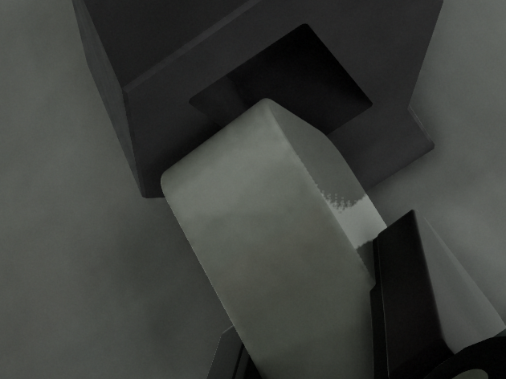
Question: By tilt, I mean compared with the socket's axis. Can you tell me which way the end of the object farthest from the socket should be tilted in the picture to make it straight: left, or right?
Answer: Left
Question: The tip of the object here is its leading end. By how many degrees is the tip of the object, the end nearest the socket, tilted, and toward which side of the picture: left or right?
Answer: 3° to the left
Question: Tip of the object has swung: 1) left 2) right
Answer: 1
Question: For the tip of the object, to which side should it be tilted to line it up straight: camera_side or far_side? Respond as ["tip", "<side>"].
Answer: ["tip", "far_side"]
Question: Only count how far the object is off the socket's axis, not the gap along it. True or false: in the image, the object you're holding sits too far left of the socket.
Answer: True
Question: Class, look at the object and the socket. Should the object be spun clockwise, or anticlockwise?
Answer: clockwise
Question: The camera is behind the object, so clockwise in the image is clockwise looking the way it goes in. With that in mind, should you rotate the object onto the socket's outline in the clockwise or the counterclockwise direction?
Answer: Rotate it in the clockwise direction.
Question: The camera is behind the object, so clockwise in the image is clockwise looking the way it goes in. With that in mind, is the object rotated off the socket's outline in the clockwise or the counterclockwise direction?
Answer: It's rotated off in the counterclockwise direction.
